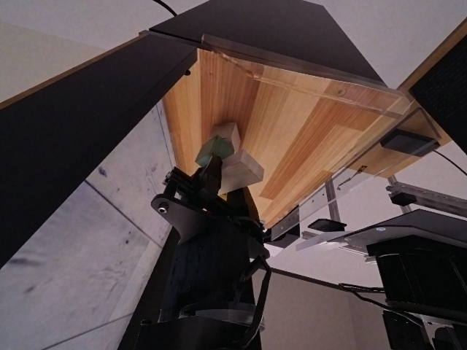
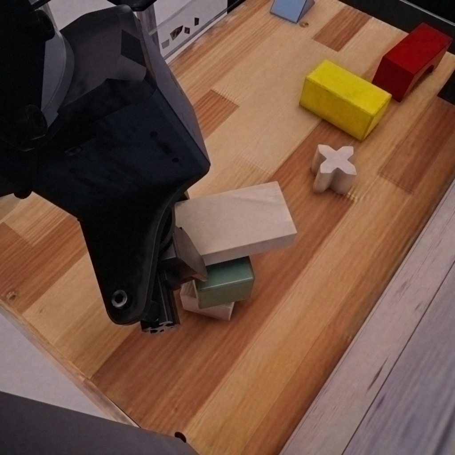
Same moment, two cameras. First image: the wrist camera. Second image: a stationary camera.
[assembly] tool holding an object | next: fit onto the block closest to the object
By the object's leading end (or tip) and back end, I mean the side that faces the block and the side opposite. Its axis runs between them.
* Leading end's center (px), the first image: [220, 174]
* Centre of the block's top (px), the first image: [211, 165]
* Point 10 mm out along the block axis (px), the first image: [209, 172]
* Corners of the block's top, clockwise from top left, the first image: [193, 161], [210, 151], [230, 168], [212, 176]
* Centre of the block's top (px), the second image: [220, 259]
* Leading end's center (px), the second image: [196, 239]
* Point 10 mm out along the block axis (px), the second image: [220, 251]
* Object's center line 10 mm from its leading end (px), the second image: [195, 230]
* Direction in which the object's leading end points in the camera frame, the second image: [-0.03, 0.46, 0.89]
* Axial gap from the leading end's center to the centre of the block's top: 10.9 mm
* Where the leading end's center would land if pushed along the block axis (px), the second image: [196, 248]
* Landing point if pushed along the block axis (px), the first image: [223, 166]

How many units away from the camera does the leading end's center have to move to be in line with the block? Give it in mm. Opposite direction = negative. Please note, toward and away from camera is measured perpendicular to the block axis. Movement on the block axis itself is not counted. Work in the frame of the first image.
4.5

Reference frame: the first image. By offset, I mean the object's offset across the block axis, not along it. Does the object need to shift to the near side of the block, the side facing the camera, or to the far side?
far

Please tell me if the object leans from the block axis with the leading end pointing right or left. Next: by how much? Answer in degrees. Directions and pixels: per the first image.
Right, 1°
